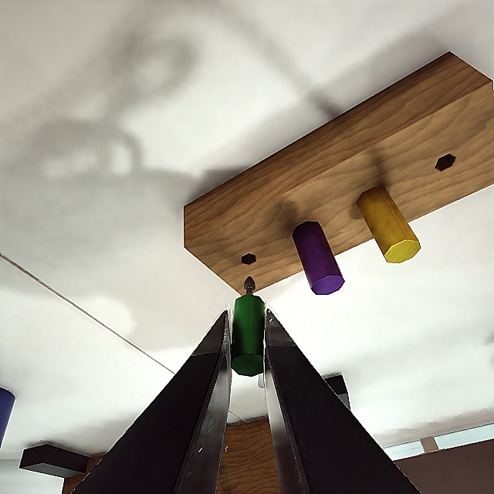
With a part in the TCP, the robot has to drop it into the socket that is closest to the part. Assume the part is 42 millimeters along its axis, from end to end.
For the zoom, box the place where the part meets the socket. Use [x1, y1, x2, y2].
[190, 230, 310, 350]
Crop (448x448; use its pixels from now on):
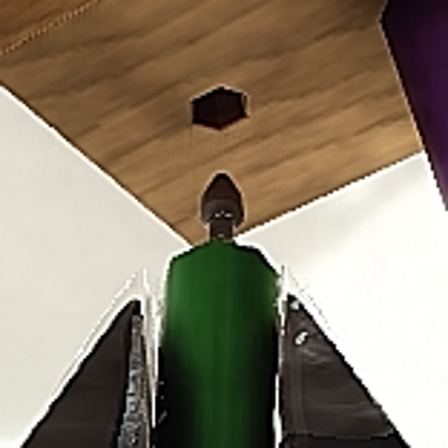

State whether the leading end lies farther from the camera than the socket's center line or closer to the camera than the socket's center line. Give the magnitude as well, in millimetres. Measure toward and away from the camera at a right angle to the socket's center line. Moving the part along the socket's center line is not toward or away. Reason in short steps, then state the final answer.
Leading end at (222, 178), socket at (220, 111)
Gap along the axis ≈ 6.1 mm
Pushed straight in, it lands at (214, 134)
Its miss has a component of 22.2 px farther from the camera
Scale that way ≈ 5.82 px/mm
Offset = 22.2 / 5.82 = 3.8 mm
Final answer: Farther, 3.8 mm

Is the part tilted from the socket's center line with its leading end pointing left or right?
Right

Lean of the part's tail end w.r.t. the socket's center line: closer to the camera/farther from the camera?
Closer

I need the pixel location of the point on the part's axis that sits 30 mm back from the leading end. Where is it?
(220, 393)

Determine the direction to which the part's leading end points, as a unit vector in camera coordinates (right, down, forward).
[0.01, -0.56, 0.83]
